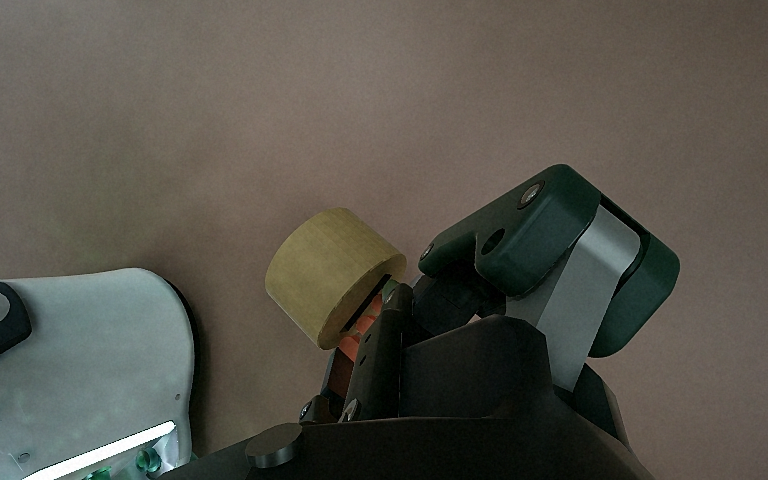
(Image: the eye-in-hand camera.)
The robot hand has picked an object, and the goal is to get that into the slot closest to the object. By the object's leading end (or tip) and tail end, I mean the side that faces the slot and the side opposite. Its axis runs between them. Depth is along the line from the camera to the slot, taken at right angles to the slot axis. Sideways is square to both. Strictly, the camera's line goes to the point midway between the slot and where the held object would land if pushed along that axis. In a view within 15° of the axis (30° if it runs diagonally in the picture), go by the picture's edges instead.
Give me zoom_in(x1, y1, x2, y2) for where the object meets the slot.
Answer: zoom_in(300, 230, 460, 390)
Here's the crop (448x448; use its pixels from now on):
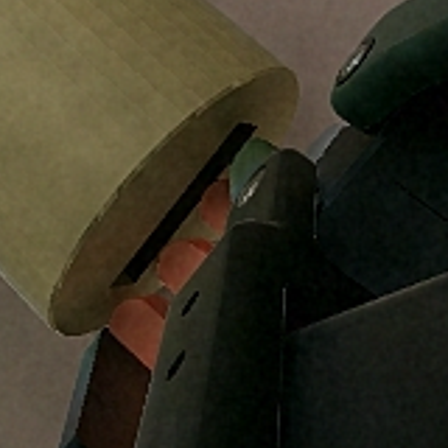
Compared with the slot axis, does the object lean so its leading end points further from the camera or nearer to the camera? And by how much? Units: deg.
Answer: 0.1° further
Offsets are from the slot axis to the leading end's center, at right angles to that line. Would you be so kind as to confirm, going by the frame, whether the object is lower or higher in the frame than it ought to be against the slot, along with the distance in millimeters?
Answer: Lower, 6 mm
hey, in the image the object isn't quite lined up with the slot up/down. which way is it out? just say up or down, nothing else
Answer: down
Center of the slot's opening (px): (184, 205)
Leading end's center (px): (169, 247)
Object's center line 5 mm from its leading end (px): (191, 268)
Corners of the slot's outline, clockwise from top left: (239, 121), (258, 126), (134, 283), (108, 288)
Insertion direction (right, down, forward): [-0.72, -0.60, 0.36]
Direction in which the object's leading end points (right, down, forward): [-0.72, -0.59, 0.36]
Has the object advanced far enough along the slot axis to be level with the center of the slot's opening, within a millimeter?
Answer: No
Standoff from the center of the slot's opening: 3 mm
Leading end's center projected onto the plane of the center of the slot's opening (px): (157, 235)
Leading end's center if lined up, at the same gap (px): (196, 216)
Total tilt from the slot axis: 0.5°
